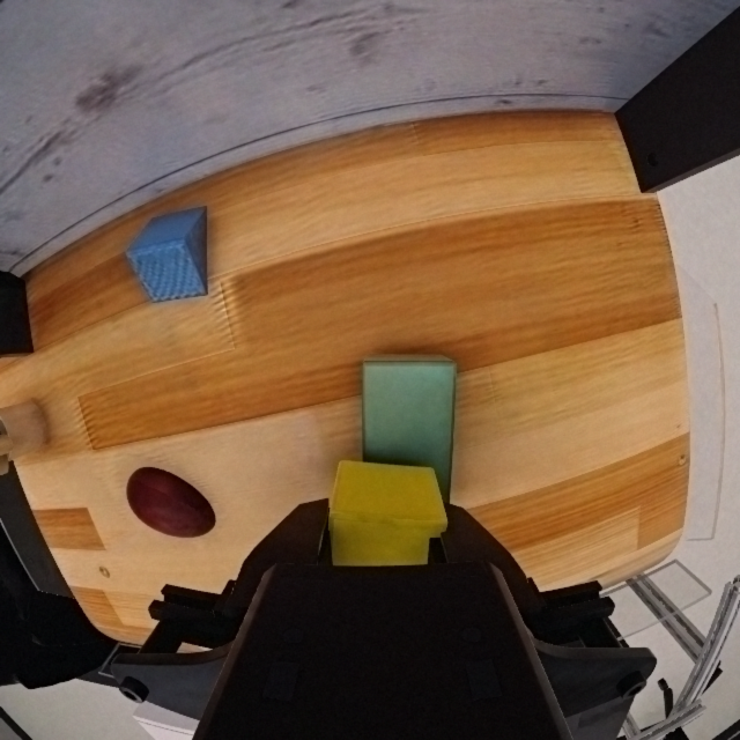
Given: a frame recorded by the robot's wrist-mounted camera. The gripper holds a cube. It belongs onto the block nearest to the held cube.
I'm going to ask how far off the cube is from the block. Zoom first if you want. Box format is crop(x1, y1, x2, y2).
crop(180, 300, 610, 730)
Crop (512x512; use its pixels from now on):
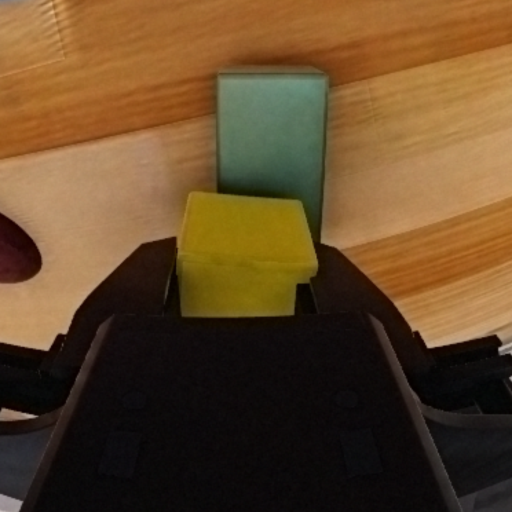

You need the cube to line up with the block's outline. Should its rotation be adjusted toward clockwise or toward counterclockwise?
It should be adjusted toward counterclockwise.

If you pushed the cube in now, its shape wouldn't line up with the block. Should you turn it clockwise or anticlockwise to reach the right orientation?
Turn it anticlockwise.
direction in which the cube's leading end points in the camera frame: [0.02, -0.25, 0.97]

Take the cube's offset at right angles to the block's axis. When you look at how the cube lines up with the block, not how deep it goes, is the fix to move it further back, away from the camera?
No

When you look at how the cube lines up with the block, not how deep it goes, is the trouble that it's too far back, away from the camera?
Yes

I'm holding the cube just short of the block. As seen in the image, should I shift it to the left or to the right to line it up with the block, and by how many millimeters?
To the right, 10 mm

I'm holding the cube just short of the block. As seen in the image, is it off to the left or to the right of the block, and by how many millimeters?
To the left, 10 mm
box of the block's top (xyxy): [215, 73, 330, 281]
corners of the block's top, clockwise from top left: [215, 73], [330, 73], [318, 280], [217, 281]
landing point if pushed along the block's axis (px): [240, 234]
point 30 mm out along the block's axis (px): [280, 234]
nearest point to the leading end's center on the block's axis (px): [272, 191]
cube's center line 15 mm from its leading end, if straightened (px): [239, 268]

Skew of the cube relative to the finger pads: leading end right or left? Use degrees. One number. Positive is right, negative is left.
0
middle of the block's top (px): [271, 186]
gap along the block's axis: 4 mm

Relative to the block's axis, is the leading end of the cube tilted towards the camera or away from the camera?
towards

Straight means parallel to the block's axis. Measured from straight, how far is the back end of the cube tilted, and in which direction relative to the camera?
8°, away from the camera
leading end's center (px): [239, 241]
